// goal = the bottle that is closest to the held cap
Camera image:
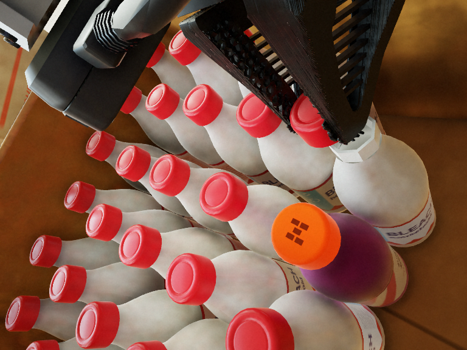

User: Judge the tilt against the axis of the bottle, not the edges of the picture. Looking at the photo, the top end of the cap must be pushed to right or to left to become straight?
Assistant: right
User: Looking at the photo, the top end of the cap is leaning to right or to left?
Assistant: left
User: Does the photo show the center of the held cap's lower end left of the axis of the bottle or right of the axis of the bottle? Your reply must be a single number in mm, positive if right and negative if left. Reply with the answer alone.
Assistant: -6.1
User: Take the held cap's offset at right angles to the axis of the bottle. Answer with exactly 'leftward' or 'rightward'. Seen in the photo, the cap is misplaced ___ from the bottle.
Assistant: leftward
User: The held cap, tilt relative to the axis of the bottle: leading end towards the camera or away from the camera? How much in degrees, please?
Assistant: Towards, 8°
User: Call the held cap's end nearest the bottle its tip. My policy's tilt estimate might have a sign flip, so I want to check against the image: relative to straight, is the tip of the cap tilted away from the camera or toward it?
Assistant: The tip is tilted toward the camera.
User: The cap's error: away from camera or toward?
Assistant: Away from the camera.
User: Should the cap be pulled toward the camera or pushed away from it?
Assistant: pulled
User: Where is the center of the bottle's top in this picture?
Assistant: (349,131)
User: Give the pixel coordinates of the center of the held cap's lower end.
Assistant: (328,122)
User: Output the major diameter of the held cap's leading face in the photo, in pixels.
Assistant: 62 px
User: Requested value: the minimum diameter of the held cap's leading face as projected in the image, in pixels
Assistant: 41 px
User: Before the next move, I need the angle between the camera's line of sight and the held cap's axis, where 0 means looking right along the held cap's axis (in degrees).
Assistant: 46°
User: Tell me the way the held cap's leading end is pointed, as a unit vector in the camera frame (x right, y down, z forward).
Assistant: [0.66, 0.43, 0.61]
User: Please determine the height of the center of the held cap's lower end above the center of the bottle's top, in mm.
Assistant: 3.1 mm
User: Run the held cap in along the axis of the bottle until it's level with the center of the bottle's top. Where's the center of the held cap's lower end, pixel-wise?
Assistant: (330,125)
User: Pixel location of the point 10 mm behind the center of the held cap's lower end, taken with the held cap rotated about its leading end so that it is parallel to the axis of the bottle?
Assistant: (321,111)
